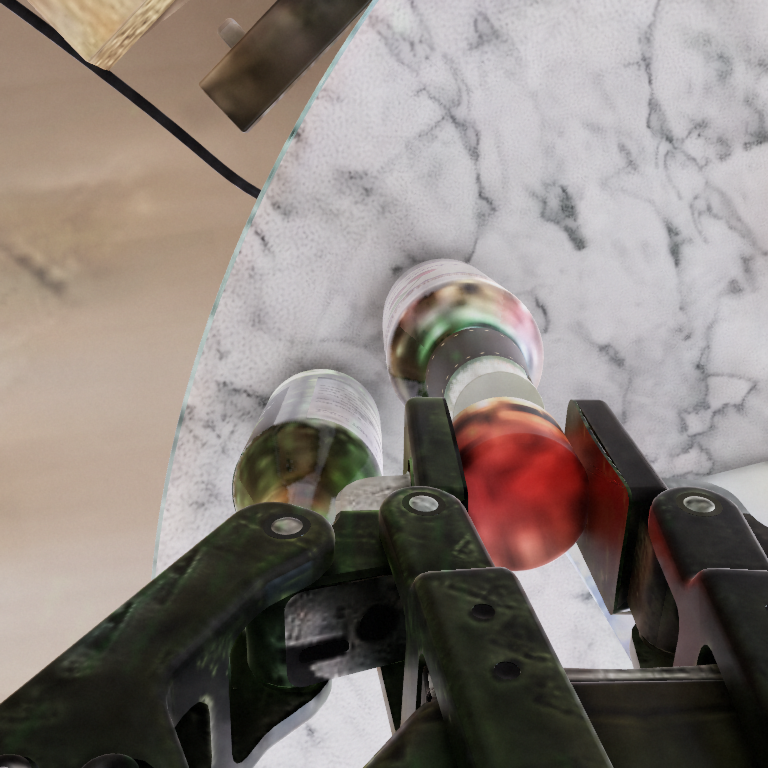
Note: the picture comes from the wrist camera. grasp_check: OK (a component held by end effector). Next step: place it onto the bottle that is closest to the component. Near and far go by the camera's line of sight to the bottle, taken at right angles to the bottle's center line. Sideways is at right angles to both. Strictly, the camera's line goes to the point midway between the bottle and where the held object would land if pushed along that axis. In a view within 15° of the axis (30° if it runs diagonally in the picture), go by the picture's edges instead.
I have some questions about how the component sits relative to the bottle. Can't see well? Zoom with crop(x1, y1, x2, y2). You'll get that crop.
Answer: crop(370, 310, 630, 570)
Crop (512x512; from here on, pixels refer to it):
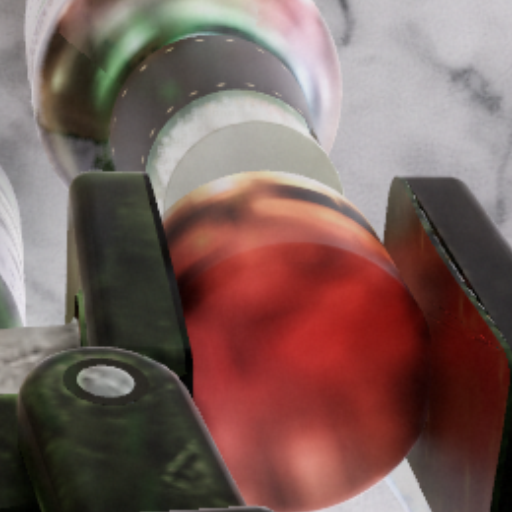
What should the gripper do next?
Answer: Swing the component's tail end 4 degrees nearer to the camera, pivoting on its leading end. Move the component 3.8 mm to the right and 3.6 mm further from the camera. Then push it straight on.
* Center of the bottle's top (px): [254, 210]
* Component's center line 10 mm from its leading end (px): [276, 335]
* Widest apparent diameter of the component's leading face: 266 px
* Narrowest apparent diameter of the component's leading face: 244 px
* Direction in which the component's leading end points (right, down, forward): [-0.04, -0.27, 0.96]
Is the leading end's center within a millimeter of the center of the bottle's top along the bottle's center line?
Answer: No
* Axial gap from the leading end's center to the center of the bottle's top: 39.6 mm
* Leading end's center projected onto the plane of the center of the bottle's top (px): [210, 199]
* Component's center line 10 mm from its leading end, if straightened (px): [273, 328]
